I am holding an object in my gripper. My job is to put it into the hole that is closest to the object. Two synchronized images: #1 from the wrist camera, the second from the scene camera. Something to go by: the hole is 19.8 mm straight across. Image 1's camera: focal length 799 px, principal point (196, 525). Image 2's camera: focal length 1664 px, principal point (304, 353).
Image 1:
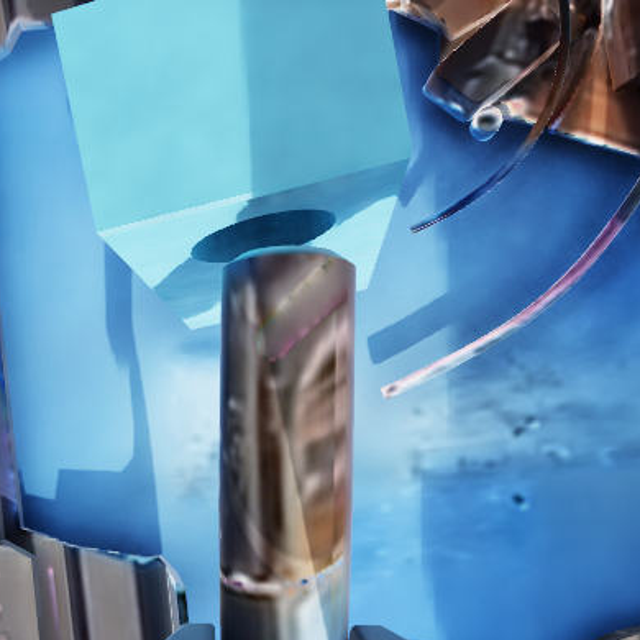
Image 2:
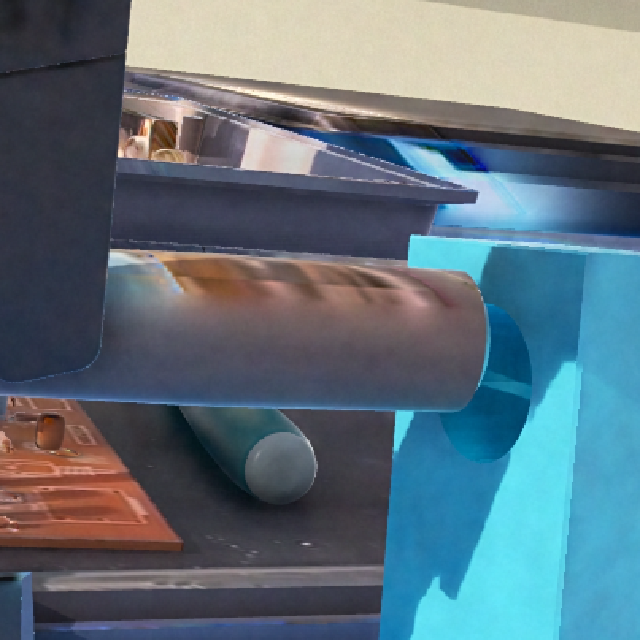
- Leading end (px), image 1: (288, 258)
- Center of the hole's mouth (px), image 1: (262, 238)
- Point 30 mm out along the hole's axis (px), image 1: (305, 456)
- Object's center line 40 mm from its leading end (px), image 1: (284, 568)
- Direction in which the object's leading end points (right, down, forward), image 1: [0.00, -1.00, -0.09]
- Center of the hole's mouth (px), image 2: (481, 383)
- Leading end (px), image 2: (466, 341)
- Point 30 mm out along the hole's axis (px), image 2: (271, 381)
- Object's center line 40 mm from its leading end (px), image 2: (144, 326)
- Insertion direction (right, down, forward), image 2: [0.86, 0.02, 0.51]
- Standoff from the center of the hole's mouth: 4.7 mm
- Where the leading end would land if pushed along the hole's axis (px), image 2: (498, 342)
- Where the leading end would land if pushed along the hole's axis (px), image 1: (281, 221)
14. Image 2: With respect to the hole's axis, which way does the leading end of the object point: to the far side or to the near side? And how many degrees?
Near side, 11.7°
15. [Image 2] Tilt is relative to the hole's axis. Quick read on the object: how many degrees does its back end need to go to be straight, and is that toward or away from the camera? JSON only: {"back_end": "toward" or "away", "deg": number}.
{"back_end": "toward", "deg": 11.7}
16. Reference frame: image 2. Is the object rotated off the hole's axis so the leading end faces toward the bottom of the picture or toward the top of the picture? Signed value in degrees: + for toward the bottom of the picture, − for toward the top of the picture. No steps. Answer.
1.5
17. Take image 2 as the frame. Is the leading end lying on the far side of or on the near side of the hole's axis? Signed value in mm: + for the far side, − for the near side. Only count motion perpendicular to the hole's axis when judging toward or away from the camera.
-3.3
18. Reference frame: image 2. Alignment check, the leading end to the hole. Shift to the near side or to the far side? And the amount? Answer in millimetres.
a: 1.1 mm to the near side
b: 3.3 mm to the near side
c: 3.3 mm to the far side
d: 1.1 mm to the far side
c
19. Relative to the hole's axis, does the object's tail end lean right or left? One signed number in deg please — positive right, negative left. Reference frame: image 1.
-11.7
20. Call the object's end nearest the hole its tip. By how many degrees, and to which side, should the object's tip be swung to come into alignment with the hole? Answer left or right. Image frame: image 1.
11.7 degrees, left
